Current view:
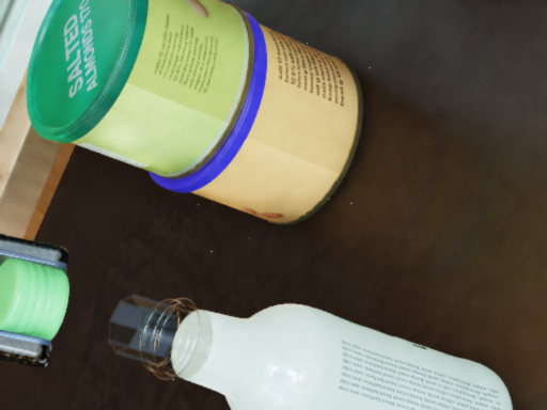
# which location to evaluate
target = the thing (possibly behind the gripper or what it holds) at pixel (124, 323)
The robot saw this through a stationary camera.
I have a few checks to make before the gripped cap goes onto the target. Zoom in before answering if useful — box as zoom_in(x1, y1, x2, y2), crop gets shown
zoom_in(0, 210, 200, 410)
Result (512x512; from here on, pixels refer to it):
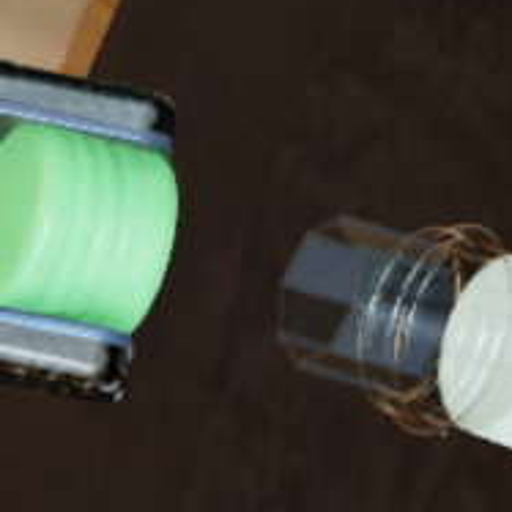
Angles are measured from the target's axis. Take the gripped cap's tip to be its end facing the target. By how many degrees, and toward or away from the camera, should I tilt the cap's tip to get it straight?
5.5 degrees, away from the camera.
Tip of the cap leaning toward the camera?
Yes
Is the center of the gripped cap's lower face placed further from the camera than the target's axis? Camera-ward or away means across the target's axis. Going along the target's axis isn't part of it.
yes
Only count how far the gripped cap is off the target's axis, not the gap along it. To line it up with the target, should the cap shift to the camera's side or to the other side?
the camera's side
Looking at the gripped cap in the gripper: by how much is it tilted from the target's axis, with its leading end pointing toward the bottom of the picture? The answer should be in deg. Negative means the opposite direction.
-1.5
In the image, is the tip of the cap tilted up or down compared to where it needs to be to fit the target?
up
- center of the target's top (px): (319, 290)
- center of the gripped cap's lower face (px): (132, 248)
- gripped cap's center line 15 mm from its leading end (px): (22, 219)
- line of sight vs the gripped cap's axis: 67.7°
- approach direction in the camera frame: [0.78, 0.29, 0.56]
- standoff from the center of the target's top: 26.0 mm
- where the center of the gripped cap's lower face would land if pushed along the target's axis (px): (304, 300)
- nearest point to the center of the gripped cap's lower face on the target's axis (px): (146, 239)
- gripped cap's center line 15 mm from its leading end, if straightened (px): (28, 218)
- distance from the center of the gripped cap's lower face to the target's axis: 3.3 mm
